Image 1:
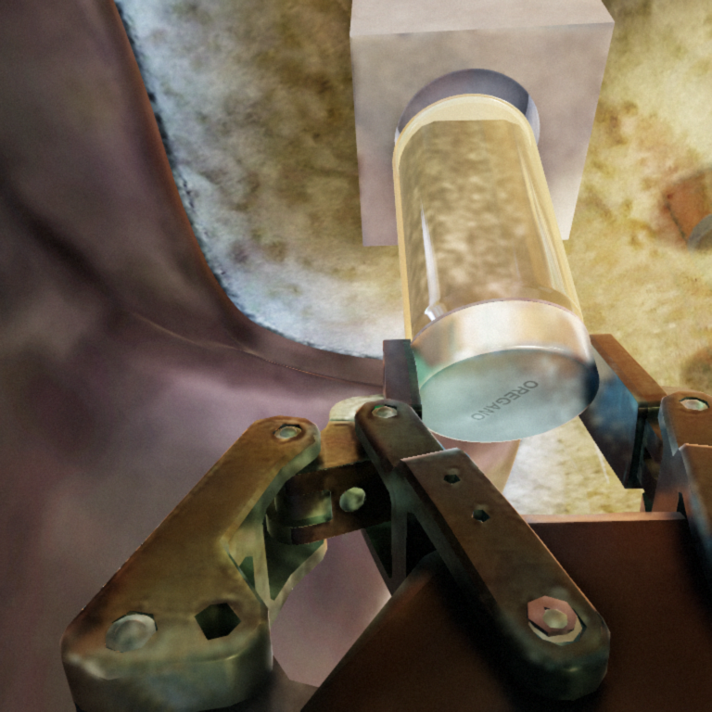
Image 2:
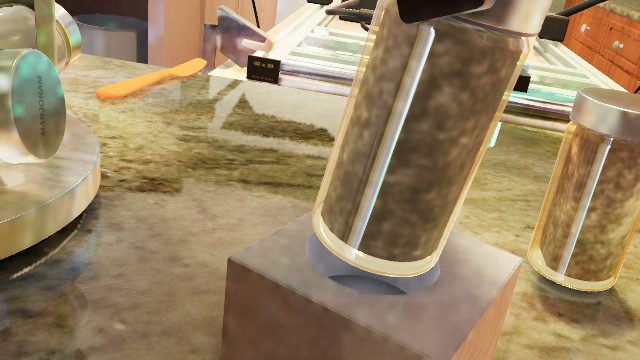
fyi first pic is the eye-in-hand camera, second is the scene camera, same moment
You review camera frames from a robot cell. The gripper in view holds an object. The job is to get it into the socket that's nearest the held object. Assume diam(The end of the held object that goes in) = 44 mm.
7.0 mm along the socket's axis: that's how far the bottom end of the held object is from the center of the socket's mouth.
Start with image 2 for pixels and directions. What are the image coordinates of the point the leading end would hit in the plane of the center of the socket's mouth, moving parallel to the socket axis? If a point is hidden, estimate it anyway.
[369, 257]
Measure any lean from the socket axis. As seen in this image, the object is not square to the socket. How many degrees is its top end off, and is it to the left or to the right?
9 degrees, to the right
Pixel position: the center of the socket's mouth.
[372, 255]
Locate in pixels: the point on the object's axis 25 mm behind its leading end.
[397, 174]
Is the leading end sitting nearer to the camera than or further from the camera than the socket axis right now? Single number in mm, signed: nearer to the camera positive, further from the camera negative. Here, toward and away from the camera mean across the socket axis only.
1.9
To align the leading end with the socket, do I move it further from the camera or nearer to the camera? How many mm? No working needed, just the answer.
1.9 mm further
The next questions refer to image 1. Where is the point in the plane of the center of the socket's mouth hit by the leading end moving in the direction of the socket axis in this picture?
[460, 140]
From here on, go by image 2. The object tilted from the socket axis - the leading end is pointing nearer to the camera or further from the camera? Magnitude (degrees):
2° further
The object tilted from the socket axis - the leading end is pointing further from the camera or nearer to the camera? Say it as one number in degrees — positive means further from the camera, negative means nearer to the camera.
2
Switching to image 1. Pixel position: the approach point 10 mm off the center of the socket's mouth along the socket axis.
[469, 156]
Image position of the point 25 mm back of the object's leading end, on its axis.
[470, 206]
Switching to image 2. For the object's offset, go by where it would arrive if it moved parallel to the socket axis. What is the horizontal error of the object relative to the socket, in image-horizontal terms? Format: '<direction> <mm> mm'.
left 0.9 mm
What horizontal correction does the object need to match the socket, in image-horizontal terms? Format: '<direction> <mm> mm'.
right 0.9 mm
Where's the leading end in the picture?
[373, 239]
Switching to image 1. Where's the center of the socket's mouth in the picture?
[466, 140]
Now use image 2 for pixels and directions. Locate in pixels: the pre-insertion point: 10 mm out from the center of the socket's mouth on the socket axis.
[377, 229]
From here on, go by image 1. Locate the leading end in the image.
[461, 151]
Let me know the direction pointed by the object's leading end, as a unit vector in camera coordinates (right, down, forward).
[-0.02, -0.82, 0.57]
